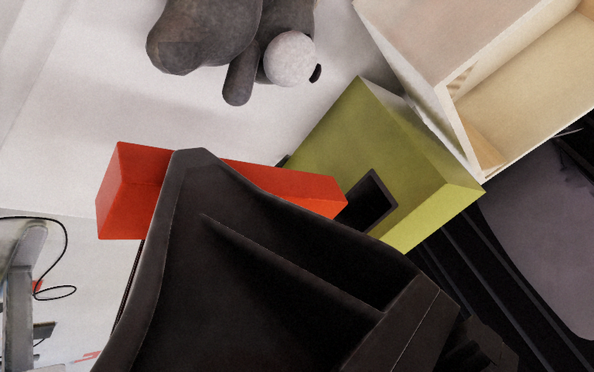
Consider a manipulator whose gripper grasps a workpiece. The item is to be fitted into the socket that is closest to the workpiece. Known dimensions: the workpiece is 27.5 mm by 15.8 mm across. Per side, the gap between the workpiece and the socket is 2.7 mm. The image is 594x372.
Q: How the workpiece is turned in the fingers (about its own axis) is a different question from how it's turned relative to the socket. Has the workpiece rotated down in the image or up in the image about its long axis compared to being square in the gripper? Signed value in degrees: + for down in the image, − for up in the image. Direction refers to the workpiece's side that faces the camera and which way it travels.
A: 7.2
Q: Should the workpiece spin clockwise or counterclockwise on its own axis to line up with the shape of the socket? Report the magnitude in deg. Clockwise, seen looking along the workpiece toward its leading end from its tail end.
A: Counterclockwise, 0.4°
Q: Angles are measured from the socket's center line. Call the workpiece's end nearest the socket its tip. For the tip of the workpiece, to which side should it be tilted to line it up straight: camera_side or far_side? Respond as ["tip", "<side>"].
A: ["tip", "far_side"]
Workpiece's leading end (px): (323, 208)
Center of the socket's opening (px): (359, 209)
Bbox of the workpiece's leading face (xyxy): [300, 175, 349, 239]
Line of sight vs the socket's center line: 35.4°
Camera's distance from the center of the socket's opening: 18.8 cm
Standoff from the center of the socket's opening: 30.8 mm
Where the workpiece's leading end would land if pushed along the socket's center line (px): (362, 210)
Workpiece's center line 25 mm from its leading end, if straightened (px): (283, 205)
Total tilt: 3.3°
